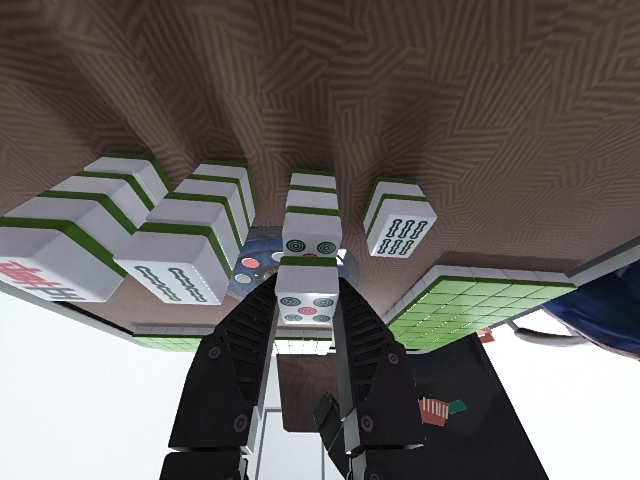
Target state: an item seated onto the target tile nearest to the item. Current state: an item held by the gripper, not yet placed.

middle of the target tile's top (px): (310,259)
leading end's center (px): (309,276)
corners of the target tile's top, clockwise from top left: (281,231), (343,235), (330,279), (284,276)
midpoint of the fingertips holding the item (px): (308,287)
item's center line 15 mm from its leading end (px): (308,296)
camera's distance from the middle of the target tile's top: 12.8 cm
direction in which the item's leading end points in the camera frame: [0.01, -0.73, 0.68]
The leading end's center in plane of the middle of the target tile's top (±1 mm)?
no
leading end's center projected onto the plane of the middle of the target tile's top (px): (309,271)
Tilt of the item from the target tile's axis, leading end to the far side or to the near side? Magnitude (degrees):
1° to the far side
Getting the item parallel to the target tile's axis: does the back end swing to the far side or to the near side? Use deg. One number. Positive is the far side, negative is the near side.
1
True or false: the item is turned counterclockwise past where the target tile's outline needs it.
True
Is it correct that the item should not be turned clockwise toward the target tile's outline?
No
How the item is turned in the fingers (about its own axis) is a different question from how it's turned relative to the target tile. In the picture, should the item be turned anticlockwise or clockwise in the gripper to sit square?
clockwise
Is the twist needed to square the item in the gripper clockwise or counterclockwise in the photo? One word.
clockwise
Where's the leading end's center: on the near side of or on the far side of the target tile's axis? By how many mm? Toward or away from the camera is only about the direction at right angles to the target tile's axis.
16.1 mm to the far side
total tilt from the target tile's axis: 1°
